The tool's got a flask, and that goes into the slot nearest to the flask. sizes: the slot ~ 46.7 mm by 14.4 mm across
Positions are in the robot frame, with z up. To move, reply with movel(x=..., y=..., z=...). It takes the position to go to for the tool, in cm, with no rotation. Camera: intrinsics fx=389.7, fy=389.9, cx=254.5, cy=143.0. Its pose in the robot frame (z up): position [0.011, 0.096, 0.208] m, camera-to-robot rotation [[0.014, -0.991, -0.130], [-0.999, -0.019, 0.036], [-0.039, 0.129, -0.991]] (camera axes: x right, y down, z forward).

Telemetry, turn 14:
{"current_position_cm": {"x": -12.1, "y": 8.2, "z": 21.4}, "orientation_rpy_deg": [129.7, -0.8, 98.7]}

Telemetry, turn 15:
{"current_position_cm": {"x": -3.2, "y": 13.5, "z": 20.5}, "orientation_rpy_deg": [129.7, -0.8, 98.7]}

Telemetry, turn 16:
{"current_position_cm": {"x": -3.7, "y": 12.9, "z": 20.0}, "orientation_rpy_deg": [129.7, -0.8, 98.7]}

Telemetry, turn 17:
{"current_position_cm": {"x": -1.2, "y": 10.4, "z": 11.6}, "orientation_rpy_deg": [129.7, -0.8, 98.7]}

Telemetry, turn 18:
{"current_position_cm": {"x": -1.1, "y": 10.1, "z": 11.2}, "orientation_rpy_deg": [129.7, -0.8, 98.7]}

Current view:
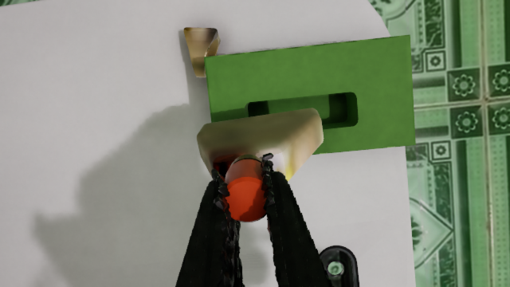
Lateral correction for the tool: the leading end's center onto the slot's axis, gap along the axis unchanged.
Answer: movel(x=-0.7, y=8.5, z=11.2)
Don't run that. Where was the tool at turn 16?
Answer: {"x": -3.7, "y": 12.9, "z": 20.0}
